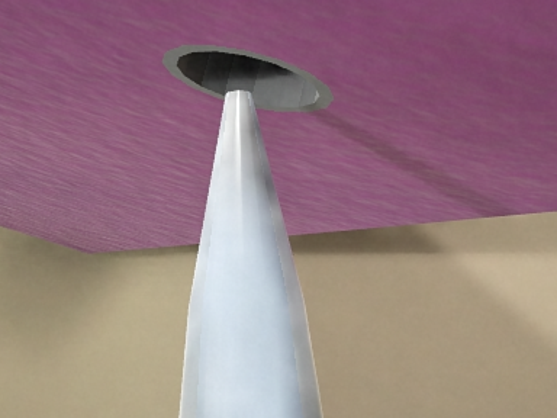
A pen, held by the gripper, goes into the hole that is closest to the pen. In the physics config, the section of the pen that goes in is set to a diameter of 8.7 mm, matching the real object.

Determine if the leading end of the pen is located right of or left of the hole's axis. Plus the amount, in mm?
0.4 mm left

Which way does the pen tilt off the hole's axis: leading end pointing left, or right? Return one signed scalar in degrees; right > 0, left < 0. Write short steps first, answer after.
Leading end at [238, 94]
10 mm back along its center line: [244, 253]
If it were straight, that would be at [199, 249]
The difference has a component of 45.4 px right
At about 16.7 px/mm, that's 45.4 / 16.7 = 2.7 mm
Its back end leans asin(2.7 / 10) = 16° that way, so its leading end points left
Final answer: -16

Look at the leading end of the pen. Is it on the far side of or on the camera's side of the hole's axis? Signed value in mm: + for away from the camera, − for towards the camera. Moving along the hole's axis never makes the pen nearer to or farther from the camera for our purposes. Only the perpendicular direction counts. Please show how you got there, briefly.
Leading end at [238, 94], hole at [247, 80]
Gap along the axis ≈ 1.7 mm
Pushed straight in, it lands at [244, 69]
Its miss has a component of 10.1 px towards the camera
Scale that way ≈ 4.88 px/mm
Offset = 10.1 / 4.88 = 2.1 mm
Final answer: -2.1

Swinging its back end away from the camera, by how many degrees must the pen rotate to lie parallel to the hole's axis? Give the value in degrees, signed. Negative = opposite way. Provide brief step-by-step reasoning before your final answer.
If it were straight, the pen would be seen about 73° from end-on
It's seen about 74° from end-on
Its back end leans 74 - 73 = 1° away from the camera, so its leading end points towards the camera
Final answer: -1

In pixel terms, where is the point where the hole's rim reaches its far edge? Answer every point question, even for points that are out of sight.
[242, 101]

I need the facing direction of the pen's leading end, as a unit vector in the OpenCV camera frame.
[-0.06, -0.95, 0.30]

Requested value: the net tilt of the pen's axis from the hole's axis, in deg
16
